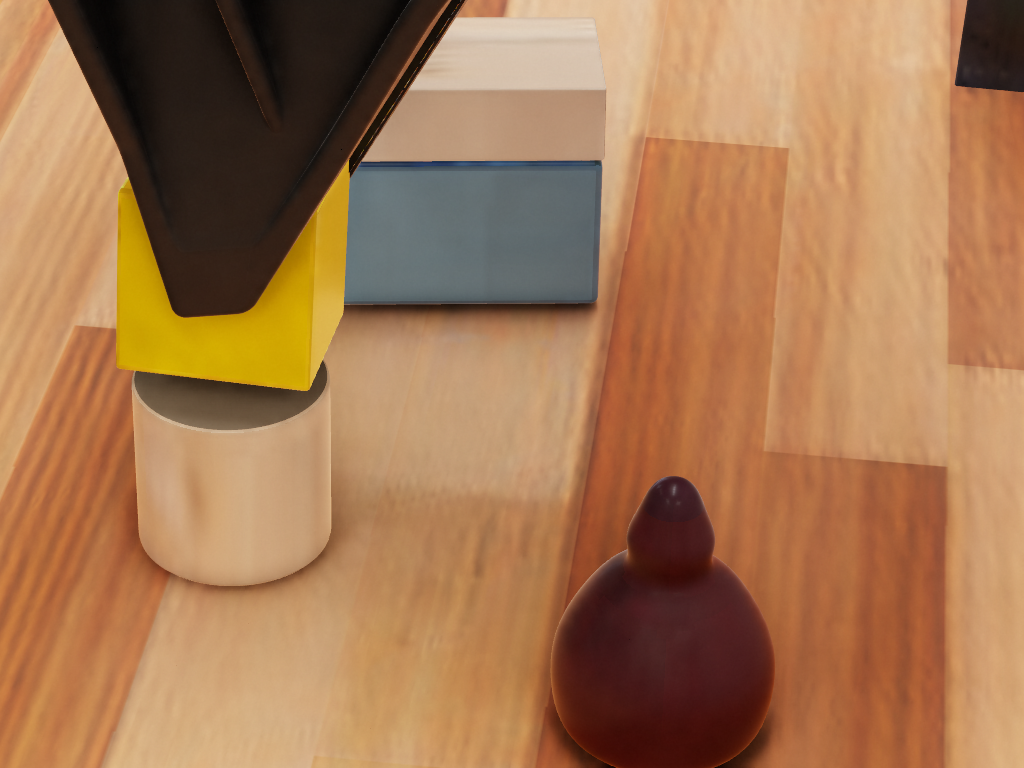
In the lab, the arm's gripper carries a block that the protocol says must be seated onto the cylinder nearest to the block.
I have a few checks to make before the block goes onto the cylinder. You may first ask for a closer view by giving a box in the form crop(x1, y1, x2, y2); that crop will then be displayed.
crop(90, 130, 470, 510)
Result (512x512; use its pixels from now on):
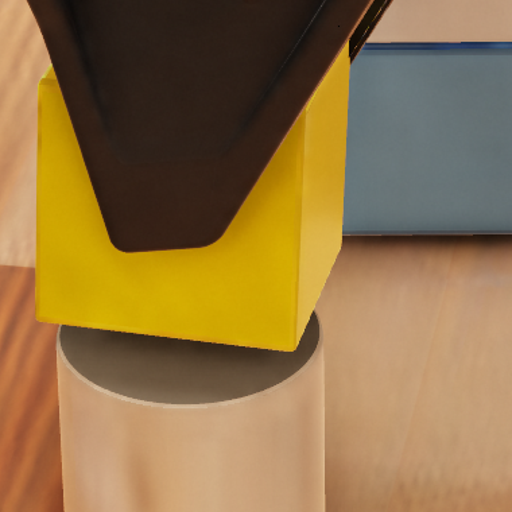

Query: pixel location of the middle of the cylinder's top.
(189, 331)

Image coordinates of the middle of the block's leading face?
(191, 285)

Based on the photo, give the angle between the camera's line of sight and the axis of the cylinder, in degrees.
57°

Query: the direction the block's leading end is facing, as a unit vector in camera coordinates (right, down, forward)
[-0.07, 0.89, 0.45]

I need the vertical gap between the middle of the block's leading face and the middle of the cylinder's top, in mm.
7 mm

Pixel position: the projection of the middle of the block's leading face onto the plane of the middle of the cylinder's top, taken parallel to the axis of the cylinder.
(192, 333)

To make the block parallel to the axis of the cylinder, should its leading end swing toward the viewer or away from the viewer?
Away

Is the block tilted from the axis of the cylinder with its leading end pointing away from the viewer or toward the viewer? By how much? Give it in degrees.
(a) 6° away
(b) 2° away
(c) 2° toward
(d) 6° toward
d

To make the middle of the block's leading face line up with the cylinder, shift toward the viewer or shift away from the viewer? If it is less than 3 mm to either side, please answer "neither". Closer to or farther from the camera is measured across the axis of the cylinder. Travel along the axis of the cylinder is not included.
neither

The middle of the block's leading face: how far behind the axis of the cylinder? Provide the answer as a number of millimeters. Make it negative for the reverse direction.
0

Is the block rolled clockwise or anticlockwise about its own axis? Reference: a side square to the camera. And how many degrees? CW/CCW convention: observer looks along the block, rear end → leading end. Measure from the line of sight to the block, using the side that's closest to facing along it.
Clockwise, 12°

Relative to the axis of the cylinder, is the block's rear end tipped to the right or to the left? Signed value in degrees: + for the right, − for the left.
+3

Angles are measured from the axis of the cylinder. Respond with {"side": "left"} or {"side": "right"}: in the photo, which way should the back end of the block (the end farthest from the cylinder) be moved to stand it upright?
{"side": "left"}
